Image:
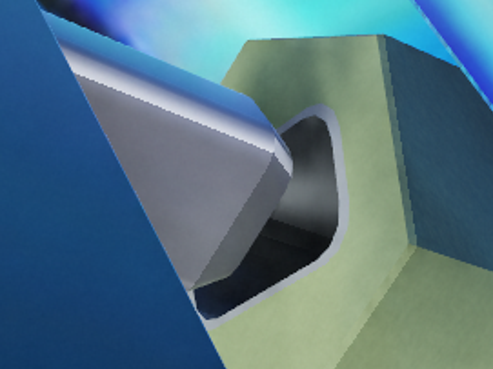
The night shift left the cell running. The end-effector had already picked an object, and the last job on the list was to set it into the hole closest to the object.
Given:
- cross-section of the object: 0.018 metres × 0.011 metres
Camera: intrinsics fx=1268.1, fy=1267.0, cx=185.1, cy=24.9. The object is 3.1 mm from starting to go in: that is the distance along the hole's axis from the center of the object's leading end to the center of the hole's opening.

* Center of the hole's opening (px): [259, 218]
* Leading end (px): [246, 206]
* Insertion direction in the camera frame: [0.81, 0.33, 0.49]
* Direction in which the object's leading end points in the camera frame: [0.82, 0.36, 0.45]
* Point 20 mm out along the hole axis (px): [79, 160]
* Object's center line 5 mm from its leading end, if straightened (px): [202, 191]
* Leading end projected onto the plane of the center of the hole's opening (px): [271, 214]
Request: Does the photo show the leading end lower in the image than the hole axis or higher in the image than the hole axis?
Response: Higher
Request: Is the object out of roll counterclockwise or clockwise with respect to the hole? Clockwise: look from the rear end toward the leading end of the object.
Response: Counterclockwise
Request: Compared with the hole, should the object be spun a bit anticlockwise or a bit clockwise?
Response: clockwise
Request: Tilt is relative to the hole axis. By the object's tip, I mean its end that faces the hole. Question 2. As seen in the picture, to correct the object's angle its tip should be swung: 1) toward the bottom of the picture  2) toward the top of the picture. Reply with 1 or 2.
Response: 2
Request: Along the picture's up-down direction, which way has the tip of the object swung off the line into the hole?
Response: Downward
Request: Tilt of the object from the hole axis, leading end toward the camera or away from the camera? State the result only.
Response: Toward
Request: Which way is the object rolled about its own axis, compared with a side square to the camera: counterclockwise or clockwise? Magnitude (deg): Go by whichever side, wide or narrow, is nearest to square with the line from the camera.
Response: Clockwise, 22°
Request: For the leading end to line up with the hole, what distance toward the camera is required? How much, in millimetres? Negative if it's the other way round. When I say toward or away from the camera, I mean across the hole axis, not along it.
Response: -1.7
